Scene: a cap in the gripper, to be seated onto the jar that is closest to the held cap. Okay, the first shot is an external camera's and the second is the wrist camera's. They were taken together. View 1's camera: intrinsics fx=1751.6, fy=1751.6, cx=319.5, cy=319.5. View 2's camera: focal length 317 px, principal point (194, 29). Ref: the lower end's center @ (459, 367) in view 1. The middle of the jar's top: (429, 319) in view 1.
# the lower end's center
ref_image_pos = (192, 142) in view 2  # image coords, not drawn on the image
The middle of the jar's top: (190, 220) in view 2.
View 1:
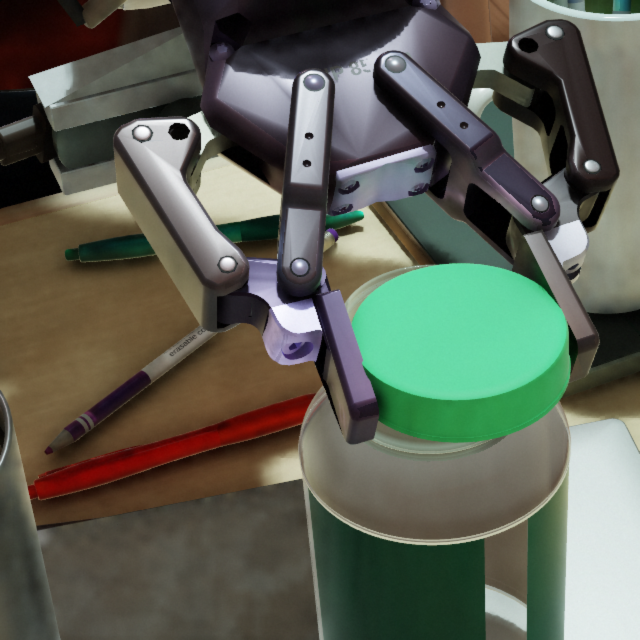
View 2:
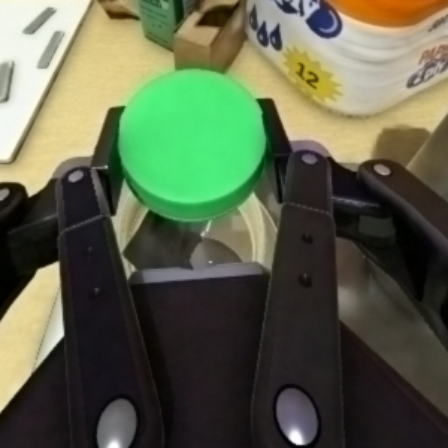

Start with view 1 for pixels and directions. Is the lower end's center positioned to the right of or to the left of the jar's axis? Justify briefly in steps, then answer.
Lower end at (459, 367), jar at (429, 319)
Gap along the axis ≈ 5.0 mm
Pushed straight on, it lands at (459, 380)
Its miss has a component of 28.2 px to the right
Scale that way ≈ 3.62 px/mm
Offset = 28.2 / 3.62 = 7.8 mm
So: right
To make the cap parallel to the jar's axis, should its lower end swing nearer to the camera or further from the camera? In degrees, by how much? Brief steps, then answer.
Lower end at (459, 367)
10 mm back along its center line: (458, 338)
If it were straight, that would be at (458, 338)
The difference has a component of 0.2 px further from the camera
At about 2.43 px/mm, that's 0.2 / 2.43 = 0.1 mm
Its back end leans asin(0.1 / 10) = 1° that way, so its lower end points nearer to the camera
So: further, 1°
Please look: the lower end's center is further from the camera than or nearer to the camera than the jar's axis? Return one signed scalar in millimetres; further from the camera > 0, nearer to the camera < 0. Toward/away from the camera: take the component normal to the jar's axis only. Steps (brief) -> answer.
View 1: lower end at (459, 367), jar at (429, 319)
View 2: lower end at (192, 142), jar at (190, 220)
Let g be the gap along the axis, d the offset away from view 1's camera, and s the offset to the right in view 1
s ≈ 7.8 mm
In view 1 it looks -13.0 mm out along the axis: 0.77 g + 0.64 d - 0.01 s = -13.0
In view 2 it looks 27.3 mm out along the axis: 0.32 g - 0.85 d + 0.41 s = 27.3
Solving: g = 5.2 mm, d = -26.4 mm
So: -26.4
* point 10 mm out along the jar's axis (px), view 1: (428, 292)
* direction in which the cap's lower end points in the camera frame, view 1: [0.07, 0.78, 0.63]
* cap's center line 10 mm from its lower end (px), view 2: (191, 129)
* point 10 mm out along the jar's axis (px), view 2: (189, 209)
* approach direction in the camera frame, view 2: [0.03, 0.76, 0.65]
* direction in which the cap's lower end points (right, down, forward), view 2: [0.03, 0.76, 0.65]
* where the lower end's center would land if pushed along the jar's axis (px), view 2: (193, 148)
